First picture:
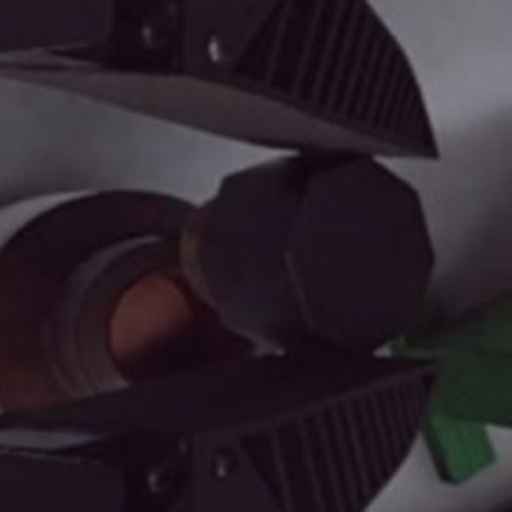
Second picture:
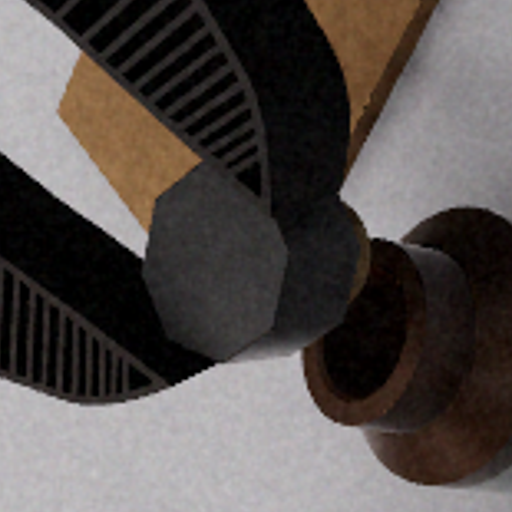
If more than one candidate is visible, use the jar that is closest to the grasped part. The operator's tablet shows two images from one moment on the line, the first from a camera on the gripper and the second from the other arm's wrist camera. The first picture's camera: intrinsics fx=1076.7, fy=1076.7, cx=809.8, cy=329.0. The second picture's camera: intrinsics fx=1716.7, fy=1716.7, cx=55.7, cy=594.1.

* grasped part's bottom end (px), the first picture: (230,252)
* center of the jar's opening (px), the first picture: (185,333)
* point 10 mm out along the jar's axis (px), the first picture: (211,335)
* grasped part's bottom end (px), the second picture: (326,255)
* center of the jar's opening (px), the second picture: (359,332)
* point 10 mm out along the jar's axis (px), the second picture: (316,324)
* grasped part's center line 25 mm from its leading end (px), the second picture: (228,261)
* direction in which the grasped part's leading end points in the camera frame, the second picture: [0.73, -0.17, 0.66]
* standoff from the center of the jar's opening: 17.1 mm
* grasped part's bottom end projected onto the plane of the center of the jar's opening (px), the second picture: (402,270)
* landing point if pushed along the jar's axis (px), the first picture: (185,252)
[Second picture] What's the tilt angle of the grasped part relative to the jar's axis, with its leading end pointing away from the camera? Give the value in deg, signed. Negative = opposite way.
14.4
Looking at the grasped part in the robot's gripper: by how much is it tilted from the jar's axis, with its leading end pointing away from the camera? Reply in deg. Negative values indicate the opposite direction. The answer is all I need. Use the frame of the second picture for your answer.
14.4
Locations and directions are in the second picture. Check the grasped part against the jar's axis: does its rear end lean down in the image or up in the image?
down
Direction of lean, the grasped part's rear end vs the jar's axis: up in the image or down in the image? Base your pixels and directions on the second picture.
down
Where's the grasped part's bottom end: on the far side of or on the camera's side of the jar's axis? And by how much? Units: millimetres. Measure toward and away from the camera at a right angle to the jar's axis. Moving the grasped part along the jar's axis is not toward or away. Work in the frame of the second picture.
camera's side, 7.8 mm
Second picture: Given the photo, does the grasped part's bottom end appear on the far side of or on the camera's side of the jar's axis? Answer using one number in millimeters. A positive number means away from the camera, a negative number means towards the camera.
-7.8
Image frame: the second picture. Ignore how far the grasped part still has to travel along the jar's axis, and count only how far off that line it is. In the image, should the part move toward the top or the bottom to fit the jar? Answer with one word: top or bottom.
bottom
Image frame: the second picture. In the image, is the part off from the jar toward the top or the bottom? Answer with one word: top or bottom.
top
